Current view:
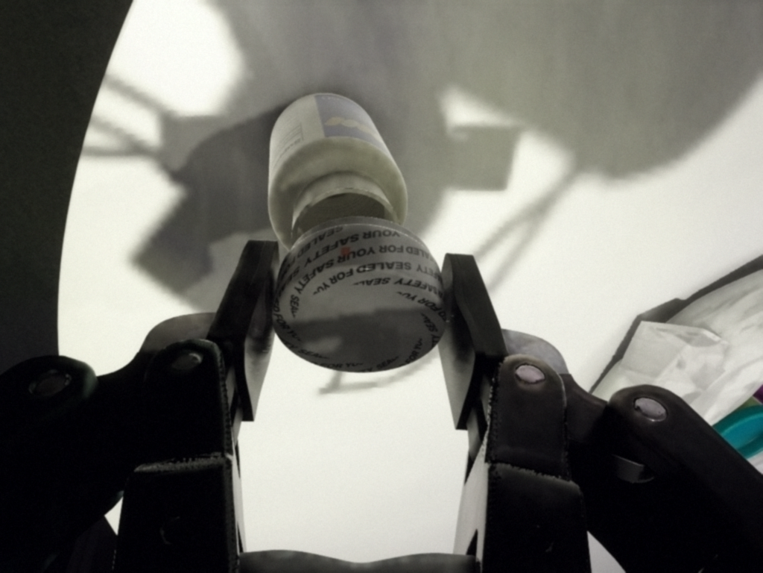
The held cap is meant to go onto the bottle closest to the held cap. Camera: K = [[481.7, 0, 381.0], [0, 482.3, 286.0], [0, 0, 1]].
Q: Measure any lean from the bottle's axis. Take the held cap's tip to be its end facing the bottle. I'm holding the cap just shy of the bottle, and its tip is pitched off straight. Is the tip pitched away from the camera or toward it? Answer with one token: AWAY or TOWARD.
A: TOWARD

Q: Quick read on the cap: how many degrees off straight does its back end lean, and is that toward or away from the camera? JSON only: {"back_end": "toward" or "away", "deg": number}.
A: {"back_end": "away", "deg": 11}

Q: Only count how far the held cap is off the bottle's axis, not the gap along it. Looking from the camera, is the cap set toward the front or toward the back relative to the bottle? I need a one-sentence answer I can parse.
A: It is set toward the front.

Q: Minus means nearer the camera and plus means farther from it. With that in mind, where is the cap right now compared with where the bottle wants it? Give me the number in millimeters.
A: -3.9 mm

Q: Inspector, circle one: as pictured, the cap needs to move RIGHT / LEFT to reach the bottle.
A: Left

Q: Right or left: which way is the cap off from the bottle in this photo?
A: It's off to the right.

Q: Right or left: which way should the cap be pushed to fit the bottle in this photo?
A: It should be pushed to the left.

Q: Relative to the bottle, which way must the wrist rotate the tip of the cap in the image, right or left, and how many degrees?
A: Left, 12 degrees

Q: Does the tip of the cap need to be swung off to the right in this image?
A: No.

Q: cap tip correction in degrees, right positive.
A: -12
